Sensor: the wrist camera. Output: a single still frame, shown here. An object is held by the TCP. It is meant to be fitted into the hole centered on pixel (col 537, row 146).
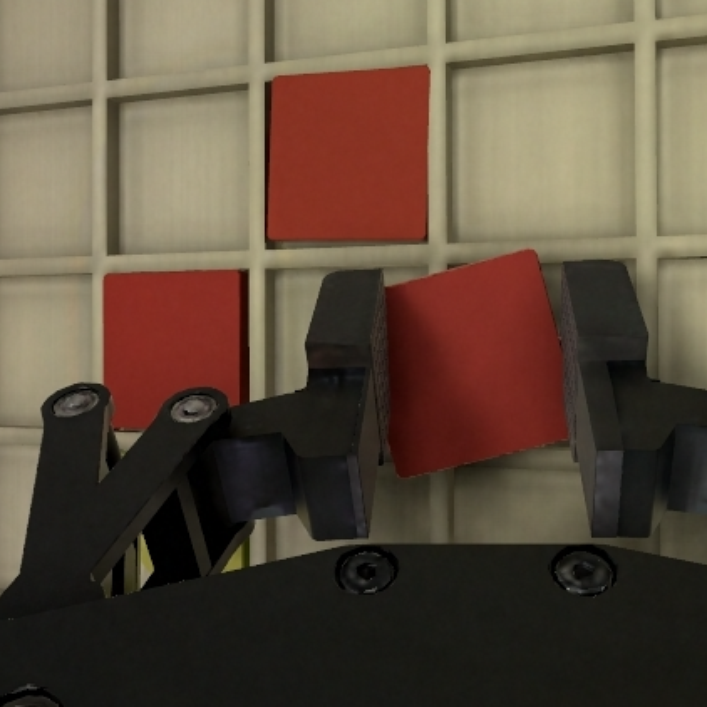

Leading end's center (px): x=465, y=362
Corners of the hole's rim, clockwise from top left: x=444, y=62, x=635, y=41, x=637, y=237, x=445, y=244
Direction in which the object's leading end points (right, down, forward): [0.11, -0.12, 0.99]
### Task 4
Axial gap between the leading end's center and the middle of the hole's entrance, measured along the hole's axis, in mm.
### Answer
Unclear when looking along the axis: probably 4 to 18 mm. A side view would settle it.
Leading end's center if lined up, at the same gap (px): x=530, y=136
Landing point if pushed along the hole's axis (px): x=475, y=360
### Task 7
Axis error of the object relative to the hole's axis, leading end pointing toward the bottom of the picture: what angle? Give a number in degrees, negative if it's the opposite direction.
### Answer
-7
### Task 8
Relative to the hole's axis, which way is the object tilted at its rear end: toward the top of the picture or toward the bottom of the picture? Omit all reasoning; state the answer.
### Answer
Down
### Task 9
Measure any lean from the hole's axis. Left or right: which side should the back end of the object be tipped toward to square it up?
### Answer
Left
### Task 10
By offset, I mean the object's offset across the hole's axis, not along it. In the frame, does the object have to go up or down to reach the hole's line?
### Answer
It has to go up in the frame.
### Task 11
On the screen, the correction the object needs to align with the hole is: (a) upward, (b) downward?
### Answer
(a) upward
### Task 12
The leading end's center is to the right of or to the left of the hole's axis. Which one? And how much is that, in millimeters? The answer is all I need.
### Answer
8.9 mm left
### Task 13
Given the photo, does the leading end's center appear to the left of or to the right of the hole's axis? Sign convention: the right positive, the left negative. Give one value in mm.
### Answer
-8.9
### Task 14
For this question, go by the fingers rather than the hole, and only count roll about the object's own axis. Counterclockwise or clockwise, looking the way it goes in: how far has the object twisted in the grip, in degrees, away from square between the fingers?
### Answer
counterclockwise, 13 degrees
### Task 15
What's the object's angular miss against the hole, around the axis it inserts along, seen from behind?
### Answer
14 degrees counterclockwise
